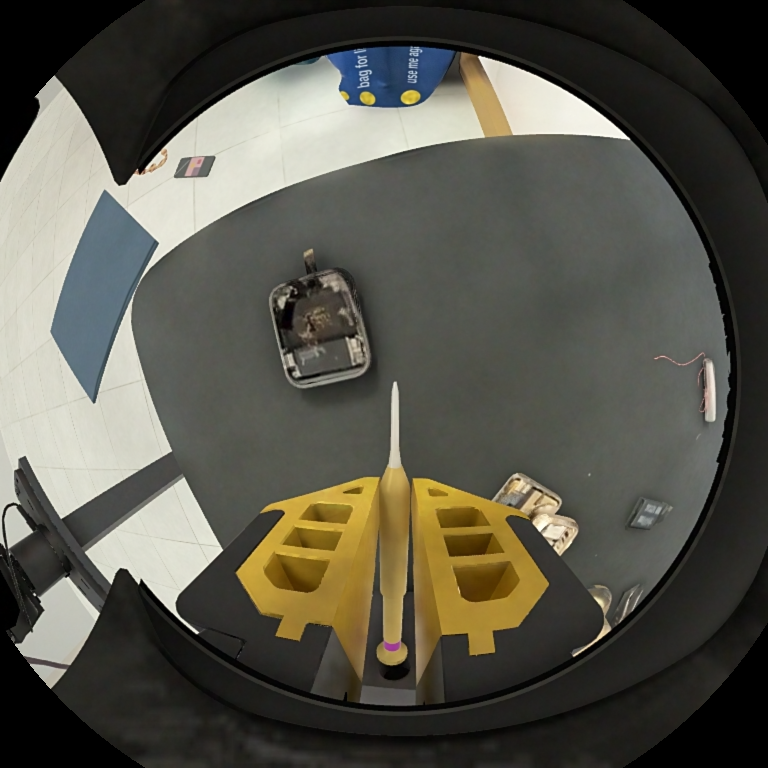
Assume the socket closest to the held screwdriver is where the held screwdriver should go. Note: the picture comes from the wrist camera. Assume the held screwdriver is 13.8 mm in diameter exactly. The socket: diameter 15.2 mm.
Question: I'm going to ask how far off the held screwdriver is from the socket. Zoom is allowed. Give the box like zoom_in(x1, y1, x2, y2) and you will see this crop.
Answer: zoom_in(320, 590, 450, 720)
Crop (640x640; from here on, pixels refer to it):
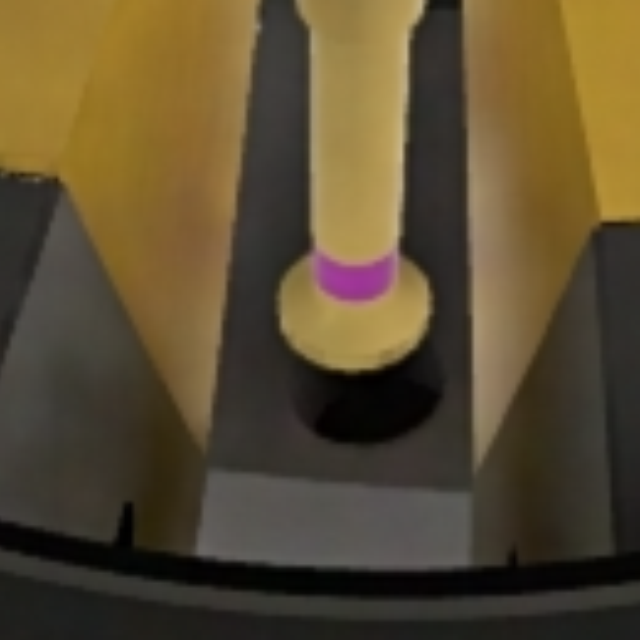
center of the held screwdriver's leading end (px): (354, 318)
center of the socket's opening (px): (366, 382)
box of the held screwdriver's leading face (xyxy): [279, 263, 428, 375]
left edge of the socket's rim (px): (288, 402)
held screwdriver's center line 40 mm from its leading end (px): (359, 73)
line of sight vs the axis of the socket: 29°
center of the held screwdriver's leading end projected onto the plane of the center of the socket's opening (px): (365, 351)
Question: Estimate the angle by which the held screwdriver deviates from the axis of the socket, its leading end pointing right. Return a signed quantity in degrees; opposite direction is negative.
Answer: -9
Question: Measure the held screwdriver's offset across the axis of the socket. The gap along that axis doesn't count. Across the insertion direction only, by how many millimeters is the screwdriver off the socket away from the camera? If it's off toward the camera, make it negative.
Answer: +4 mm
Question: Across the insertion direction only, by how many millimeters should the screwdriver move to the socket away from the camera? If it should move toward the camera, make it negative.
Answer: -4 mm
